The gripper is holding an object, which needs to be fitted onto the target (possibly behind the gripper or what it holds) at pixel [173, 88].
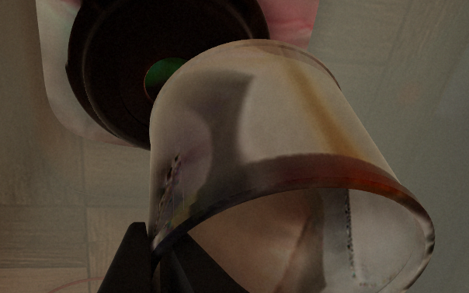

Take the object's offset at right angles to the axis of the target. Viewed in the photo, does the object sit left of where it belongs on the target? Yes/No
No
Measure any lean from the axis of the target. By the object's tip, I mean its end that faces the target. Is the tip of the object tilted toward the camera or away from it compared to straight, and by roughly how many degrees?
Toward the camera, 6°
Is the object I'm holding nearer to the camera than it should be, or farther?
It's farther than it should be.
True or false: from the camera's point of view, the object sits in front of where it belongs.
False
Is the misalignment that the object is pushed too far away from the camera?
Yes
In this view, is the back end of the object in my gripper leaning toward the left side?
Yes
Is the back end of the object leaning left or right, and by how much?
Left, 3°
